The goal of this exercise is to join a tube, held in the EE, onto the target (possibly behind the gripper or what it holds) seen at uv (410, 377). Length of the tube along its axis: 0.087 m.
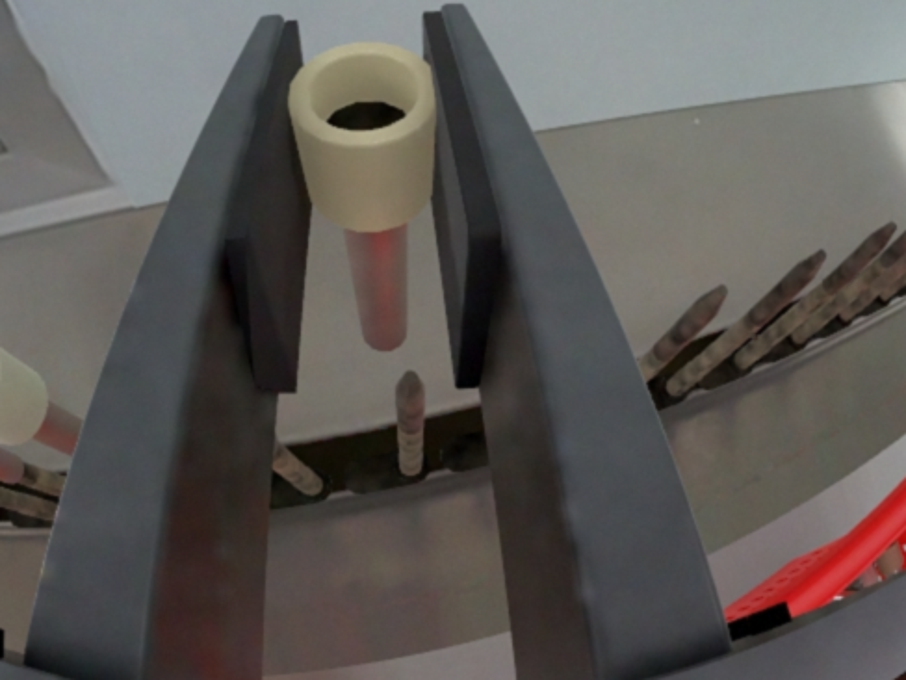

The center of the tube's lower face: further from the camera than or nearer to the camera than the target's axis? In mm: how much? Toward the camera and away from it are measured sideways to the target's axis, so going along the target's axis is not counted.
12 mm further

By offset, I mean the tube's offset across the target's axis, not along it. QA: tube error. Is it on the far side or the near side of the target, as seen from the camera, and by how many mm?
Far side, 12 mm

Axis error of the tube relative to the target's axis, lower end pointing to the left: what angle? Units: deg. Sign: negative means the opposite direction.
0

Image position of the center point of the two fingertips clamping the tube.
(367, 87)

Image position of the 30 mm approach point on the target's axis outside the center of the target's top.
(410, 334)

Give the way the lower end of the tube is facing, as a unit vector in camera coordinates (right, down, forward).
[0.02, 0.56, 0.83]

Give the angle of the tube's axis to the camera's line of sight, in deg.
22

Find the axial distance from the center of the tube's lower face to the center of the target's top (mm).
6

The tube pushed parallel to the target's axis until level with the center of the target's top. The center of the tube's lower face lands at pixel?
(385, 339)
